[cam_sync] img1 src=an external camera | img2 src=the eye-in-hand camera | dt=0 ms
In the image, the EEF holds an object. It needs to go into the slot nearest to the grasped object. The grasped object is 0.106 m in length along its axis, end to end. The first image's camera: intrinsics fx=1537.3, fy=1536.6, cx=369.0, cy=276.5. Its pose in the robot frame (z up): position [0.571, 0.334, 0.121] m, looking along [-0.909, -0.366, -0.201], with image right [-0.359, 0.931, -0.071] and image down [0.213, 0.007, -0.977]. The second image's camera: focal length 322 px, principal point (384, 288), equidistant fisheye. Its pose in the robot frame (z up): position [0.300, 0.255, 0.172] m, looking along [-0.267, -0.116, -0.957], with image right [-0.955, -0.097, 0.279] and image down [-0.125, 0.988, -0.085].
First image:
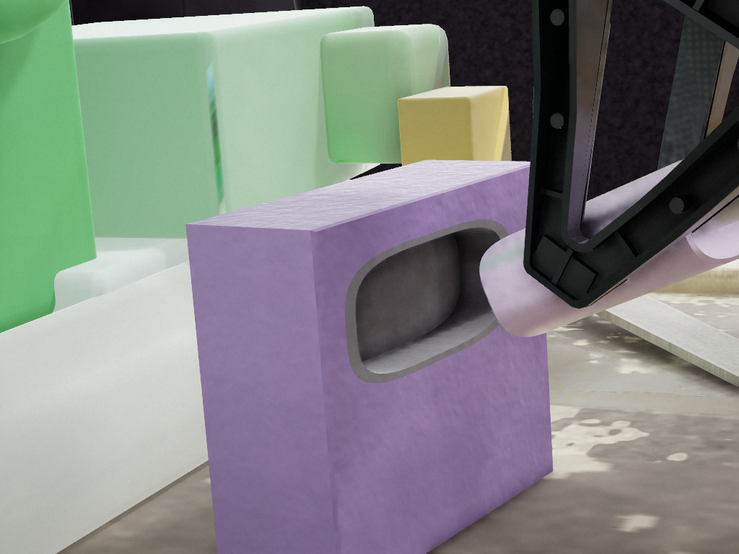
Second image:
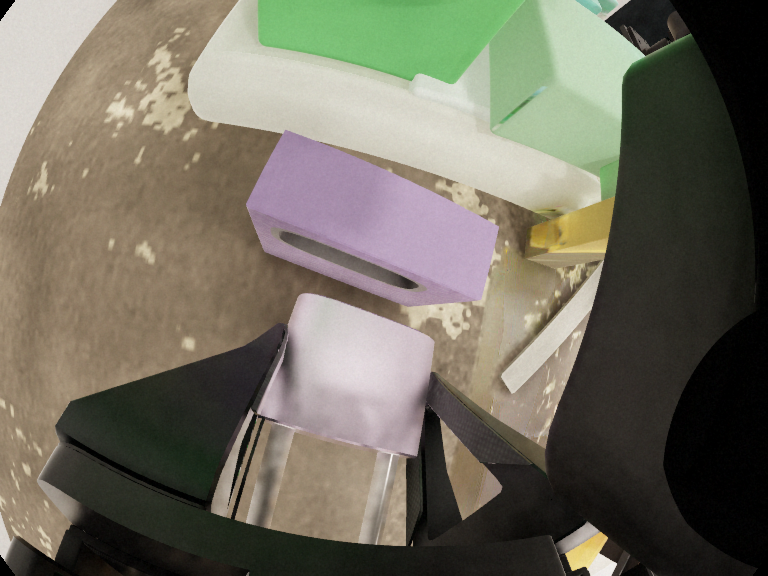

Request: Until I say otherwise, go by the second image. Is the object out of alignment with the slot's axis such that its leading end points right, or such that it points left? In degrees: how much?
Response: left, 3°
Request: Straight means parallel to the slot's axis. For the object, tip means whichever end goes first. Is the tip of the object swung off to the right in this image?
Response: No.
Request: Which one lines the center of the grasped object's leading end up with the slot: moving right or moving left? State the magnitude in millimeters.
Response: left, 13.9 mm
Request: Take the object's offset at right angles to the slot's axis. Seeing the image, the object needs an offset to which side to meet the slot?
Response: The left
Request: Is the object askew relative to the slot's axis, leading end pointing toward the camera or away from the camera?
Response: away
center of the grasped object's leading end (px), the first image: (549, 274)
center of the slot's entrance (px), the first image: (436, 297)
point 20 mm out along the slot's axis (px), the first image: (521, 303)
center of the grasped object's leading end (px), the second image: (366, 321)
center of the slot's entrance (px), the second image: (348, 262)
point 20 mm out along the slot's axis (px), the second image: (330, 311)
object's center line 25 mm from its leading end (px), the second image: (351, 385)
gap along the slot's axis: 19.0 mm
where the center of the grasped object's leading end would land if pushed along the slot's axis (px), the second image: (383, 273)
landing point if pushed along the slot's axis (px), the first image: (469, 269)
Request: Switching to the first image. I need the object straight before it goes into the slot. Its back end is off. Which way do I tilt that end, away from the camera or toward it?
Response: Away from the camera.
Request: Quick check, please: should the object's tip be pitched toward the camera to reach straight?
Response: Yes
